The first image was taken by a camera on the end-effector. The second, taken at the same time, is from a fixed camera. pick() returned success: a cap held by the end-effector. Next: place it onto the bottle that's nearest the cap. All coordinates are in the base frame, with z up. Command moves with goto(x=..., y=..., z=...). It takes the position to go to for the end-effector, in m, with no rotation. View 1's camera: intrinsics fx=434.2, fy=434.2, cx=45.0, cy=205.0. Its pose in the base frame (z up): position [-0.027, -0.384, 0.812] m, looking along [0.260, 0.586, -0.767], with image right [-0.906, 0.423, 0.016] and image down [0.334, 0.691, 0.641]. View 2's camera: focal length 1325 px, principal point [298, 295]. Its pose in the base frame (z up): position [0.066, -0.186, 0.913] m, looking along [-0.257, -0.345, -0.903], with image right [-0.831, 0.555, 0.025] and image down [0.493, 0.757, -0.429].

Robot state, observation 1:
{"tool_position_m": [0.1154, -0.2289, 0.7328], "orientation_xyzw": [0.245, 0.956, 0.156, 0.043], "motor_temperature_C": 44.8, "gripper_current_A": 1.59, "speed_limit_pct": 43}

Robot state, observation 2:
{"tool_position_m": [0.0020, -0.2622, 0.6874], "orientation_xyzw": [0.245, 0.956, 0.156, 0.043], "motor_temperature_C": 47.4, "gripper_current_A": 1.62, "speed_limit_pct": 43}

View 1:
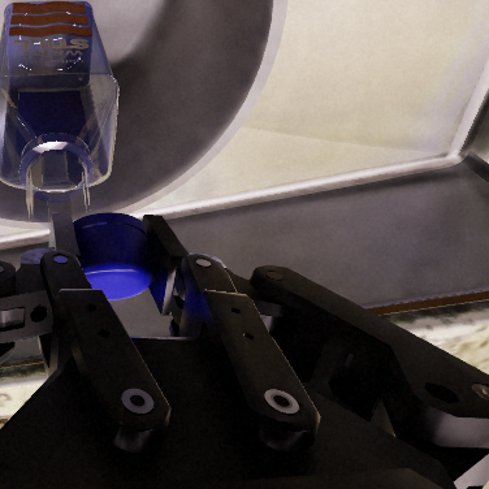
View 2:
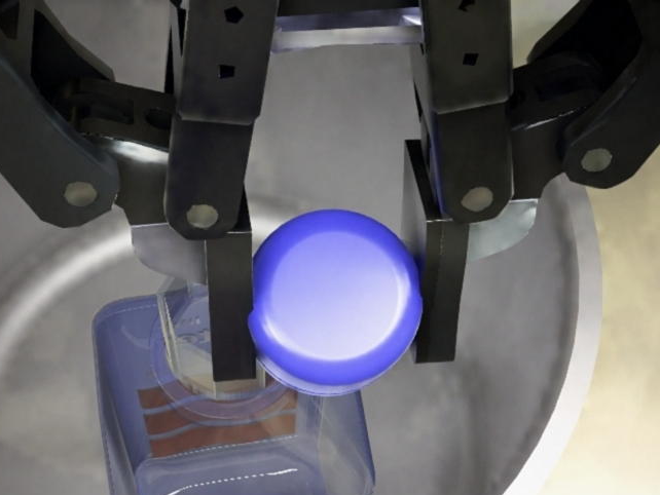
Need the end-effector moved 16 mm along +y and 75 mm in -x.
goto(x=-0.0730, y=-0.2462, z=0.6874)
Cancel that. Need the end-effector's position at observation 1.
[0.1154, -0.2289, 0.7328]
